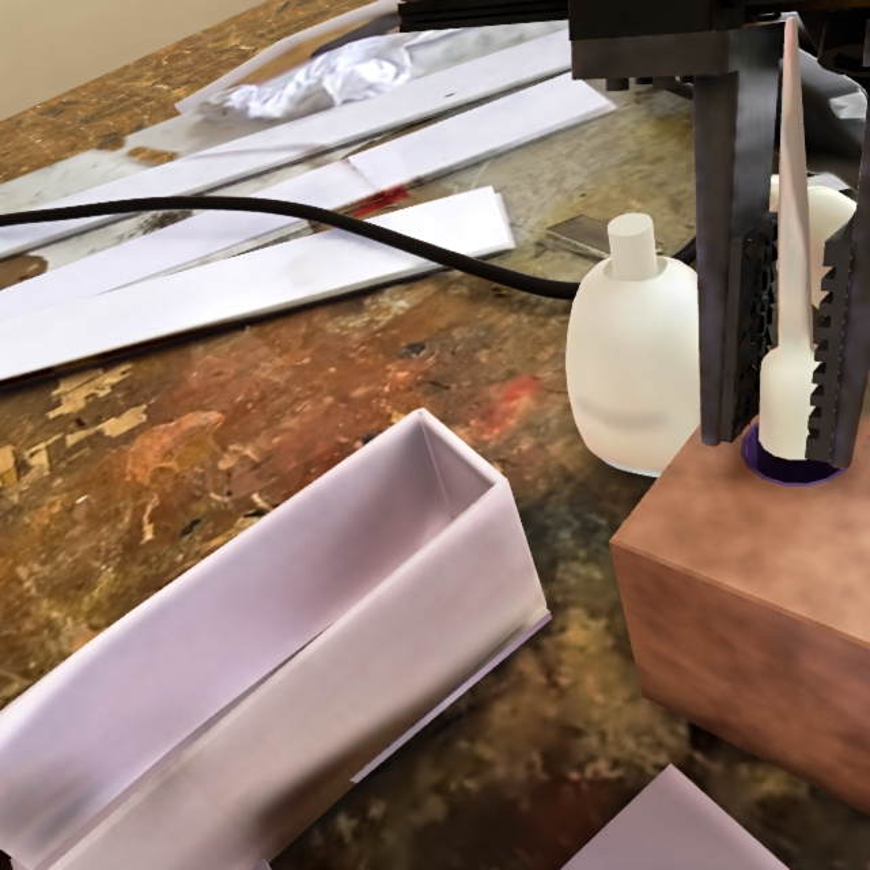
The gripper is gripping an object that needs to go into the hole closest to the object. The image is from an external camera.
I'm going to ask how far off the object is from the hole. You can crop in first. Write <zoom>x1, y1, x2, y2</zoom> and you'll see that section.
<zoom>510, 190, 870, 550</zoom>
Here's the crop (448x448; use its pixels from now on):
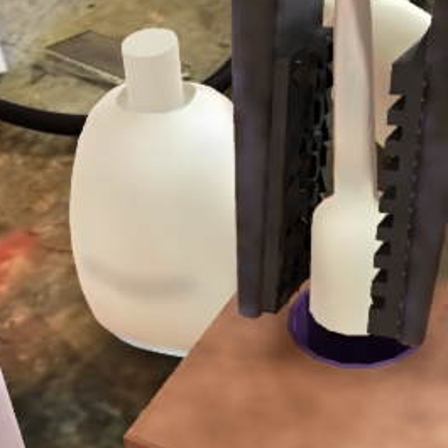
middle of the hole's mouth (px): [357, 319]
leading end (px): [358, 305]
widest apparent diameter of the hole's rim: 131 px
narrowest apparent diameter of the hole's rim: 86 px
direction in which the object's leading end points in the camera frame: [0.24, 0.77, 0.59]
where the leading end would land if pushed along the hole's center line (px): [358, 319]
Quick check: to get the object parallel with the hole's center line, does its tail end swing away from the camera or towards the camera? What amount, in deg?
towards, 5°
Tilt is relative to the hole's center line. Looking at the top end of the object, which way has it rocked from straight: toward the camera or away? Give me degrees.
Away from the camera, 5°
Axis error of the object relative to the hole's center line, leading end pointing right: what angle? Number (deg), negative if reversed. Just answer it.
0
